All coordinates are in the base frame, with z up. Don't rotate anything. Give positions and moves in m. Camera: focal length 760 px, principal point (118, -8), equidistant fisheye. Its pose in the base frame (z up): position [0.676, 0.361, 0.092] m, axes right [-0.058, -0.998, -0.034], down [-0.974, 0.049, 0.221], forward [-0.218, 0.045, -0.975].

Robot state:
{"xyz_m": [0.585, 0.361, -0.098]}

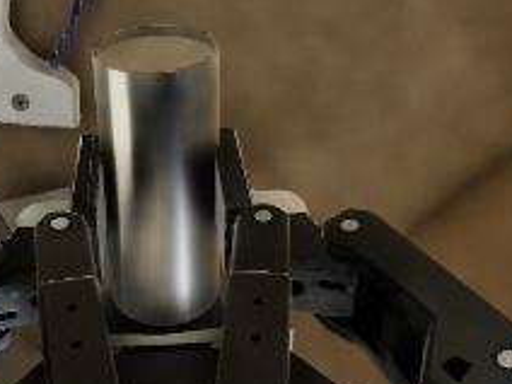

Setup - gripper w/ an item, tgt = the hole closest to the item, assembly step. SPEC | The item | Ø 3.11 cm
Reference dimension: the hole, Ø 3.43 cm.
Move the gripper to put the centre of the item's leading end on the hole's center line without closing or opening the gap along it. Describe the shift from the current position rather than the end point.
[0.000, 0.003, 0.002]
